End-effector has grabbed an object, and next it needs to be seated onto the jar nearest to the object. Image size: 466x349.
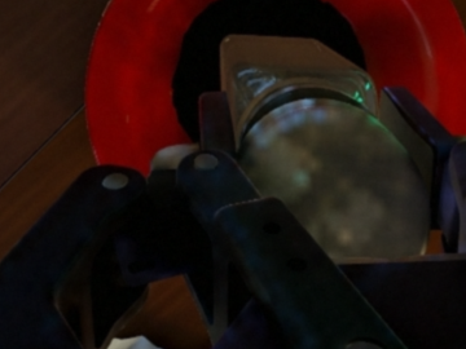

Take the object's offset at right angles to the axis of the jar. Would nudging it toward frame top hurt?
No
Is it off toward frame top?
No
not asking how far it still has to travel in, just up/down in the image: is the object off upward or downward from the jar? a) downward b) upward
a
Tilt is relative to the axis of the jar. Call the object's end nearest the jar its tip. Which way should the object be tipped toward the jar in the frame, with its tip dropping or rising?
rising
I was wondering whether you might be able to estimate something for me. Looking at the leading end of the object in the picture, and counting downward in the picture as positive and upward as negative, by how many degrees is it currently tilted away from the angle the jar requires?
+4°
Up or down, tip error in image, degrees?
Down 4°
